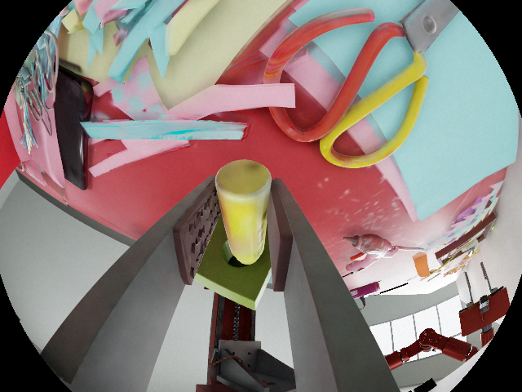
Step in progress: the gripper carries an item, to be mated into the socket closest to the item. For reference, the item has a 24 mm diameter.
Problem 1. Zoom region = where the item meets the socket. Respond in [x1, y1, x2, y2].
[200, 190, 330, 320]
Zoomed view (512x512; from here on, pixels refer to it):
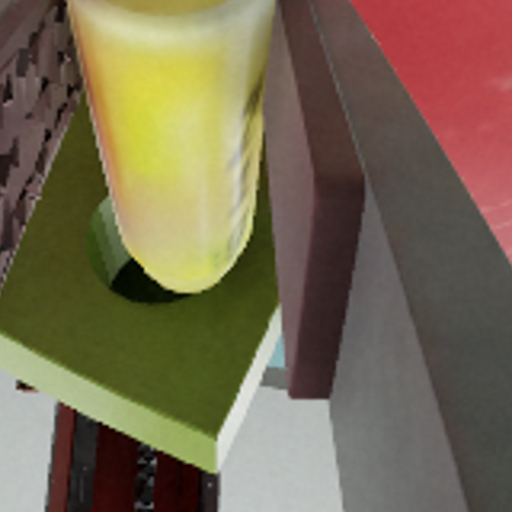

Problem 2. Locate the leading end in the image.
(187, 252)

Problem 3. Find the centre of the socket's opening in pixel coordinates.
(154, 238)

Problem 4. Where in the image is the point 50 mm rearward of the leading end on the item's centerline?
(178, 111)

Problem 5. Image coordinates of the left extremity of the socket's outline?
(85, 245)

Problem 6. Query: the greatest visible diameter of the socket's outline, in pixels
140 px

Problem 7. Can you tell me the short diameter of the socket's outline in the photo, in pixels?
126 px

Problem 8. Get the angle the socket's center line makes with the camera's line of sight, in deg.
25 deg

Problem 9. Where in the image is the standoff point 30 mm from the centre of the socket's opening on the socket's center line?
(142, 163)

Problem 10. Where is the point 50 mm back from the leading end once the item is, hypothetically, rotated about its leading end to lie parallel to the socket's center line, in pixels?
(177, 109)

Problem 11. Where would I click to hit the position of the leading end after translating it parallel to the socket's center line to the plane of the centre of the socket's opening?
(187, 253)

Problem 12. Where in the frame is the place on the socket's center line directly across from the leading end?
(154, 237)

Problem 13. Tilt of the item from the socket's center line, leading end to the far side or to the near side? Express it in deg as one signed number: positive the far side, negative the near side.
0

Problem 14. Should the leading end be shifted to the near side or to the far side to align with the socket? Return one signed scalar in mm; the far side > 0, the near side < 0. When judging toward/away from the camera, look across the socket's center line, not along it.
4.0

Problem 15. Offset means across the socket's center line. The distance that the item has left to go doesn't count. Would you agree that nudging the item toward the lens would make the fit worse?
Yes
